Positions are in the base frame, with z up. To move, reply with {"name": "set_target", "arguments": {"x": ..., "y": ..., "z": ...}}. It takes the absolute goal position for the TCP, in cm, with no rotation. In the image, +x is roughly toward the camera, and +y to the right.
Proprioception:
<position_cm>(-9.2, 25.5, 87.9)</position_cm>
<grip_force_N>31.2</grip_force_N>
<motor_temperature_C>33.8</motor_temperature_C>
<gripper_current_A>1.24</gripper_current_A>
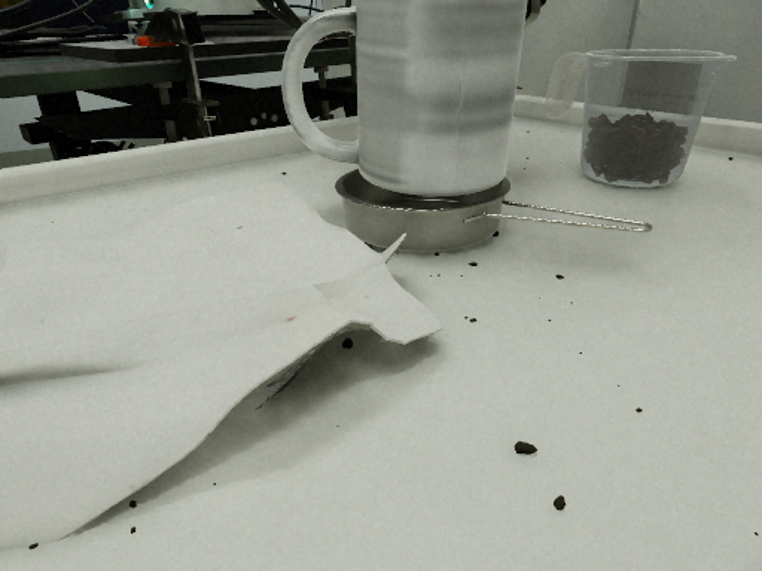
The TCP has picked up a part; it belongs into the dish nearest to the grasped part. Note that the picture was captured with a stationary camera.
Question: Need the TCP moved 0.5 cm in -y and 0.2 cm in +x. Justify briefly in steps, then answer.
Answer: Now at (-9.2, 25.5, 87.9)
Move by (0.2, -0.5, 0.0)
x: -9.2 + 0.2 = -9.0
y: 25.5 - 0.5 = 25.0
z: 87.9 + 0.0 = 87.9
=> {"name": "set_target", "arguments": {"x": -9.0, "y": 25.0, "z": 87.9}}
